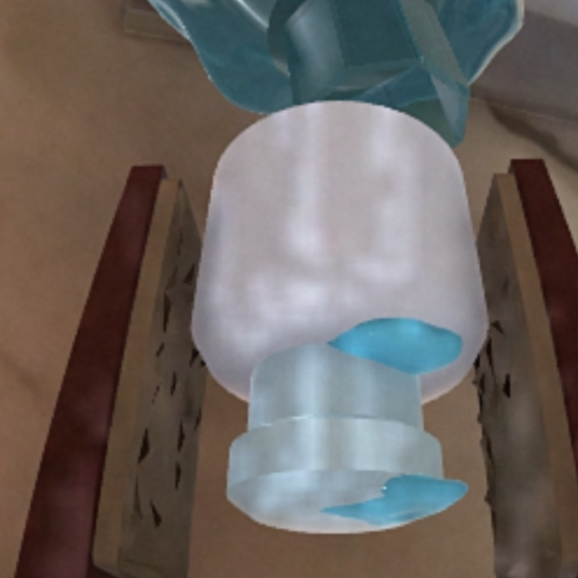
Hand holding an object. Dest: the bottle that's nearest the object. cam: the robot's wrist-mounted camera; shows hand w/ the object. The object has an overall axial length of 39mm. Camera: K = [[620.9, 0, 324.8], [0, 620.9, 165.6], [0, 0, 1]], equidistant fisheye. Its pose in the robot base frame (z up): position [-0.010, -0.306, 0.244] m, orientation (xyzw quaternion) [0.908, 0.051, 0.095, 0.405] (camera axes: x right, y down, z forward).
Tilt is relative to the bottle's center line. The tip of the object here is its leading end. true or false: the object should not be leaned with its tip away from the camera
true
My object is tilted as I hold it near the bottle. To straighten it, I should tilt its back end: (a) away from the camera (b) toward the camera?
a
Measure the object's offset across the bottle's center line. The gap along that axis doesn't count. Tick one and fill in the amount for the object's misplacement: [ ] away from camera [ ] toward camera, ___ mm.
Toward camera, 2.1 mm
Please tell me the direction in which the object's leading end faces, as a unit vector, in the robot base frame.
[0.15, -0.06, -0.99]
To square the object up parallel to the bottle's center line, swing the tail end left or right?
right
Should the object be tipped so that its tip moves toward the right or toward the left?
Its tip should move toward the left.
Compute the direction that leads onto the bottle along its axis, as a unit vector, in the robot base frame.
[0.00, 0.00, -1.00]
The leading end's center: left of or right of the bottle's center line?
left
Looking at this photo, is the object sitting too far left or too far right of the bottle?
It's sitting too far left.
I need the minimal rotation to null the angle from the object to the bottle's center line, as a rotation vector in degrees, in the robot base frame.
[3, 8, 0]
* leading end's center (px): (338, 200)
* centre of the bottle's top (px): (384, 128)
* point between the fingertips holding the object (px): (338, 237)
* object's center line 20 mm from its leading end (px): (339, 342)
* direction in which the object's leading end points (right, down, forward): [0.00, -0.70, 0.72]
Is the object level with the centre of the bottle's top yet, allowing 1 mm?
no
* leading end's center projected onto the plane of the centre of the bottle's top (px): (325, 131)
